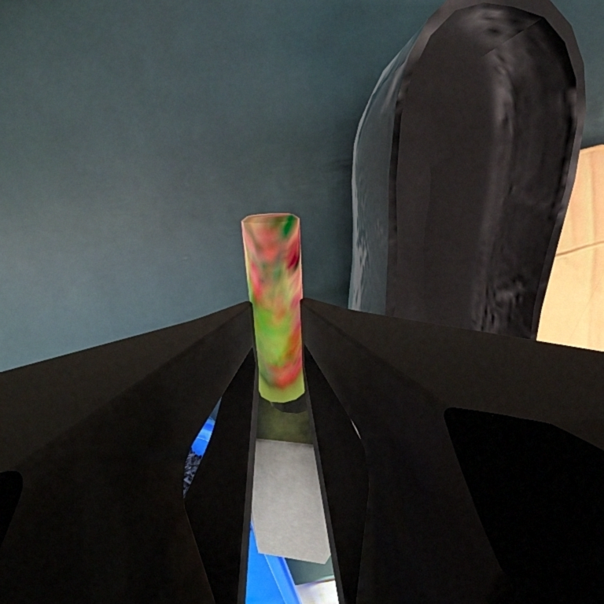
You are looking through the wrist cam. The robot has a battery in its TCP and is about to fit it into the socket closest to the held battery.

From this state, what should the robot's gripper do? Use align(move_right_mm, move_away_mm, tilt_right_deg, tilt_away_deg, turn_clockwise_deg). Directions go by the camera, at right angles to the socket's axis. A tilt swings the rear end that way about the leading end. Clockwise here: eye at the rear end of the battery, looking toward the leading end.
align(3.6, 1.8, 0, -3, 0)
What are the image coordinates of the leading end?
[282, 390]
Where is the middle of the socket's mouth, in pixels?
[294, 394]
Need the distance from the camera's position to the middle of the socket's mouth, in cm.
10.0 cm
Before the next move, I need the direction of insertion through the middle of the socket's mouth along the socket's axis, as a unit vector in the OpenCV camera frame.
[0.03, 0.92, 0.40]
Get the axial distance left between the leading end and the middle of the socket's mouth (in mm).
3 mm
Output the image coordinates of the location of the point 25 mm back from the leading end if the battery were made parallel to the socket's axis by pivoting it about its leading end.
[277, 313]
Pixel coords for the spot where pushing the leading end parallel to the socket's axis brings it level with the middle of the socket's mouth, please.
[283, 399]
